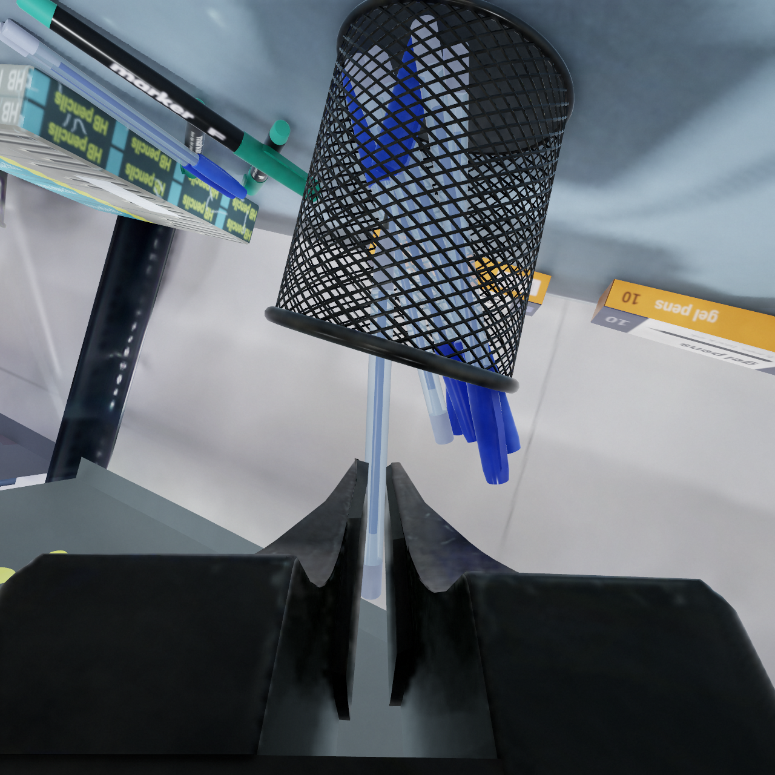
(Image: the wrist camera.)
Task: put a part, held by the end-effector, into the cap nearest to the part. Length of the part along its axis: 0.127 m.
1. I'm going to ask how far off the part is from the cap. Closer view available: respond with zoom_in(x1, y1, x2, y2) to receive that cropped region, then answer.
zoom_in(310, 120, 490, 300)
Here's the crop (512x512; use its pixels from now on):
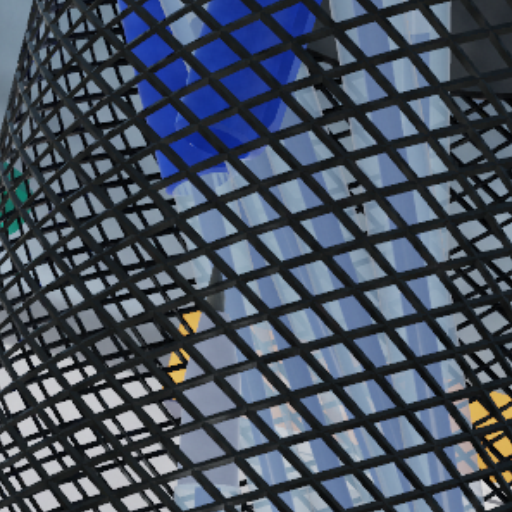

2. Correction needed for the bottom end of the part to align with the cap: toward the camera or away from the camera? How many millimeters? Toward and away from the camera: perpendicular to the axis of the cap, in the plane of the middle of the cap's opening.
2.8 mm toward

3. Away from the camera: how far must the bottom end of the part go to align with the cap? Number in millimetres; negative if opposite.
-2.8

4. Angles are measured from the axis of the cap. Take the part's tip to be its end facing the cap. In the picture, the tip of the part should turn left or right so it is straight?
right

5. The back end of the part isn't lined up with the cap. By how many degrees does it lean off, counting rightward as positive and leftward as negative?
+14.1°

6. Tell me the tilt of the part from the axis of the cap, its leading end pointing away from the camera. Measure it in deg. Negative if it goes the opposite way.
1.6

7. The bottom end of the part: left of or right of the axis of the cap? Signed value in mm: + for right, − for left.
3.6

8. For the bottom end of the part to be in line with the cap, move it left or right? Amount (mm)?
3.6 mm left

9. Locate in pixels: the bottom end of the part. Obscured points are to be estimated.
[217, 259]

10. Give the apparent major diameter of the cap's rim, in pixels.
71

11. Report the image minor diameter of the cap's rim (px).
26

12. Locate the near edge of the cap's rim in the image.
[219, 128]

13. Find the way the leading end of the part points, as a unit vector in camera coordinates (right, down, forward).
[0.04, -0.99, -0.09]

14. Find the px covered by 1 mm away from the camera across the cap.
3.4

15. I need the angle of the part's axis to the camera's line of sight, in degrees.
73.8

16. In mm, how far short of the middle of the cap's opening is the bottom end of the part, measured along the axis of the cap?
10.8 mm

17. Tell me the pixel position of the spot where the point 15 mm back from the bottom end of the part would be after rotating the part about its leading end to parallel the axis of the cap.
[178, 392]

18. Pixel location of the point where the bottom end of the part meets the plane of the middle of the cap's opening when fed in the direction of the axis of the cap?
[245, 161]

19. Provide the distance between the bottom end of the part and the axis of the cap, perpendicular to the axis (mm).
4.6
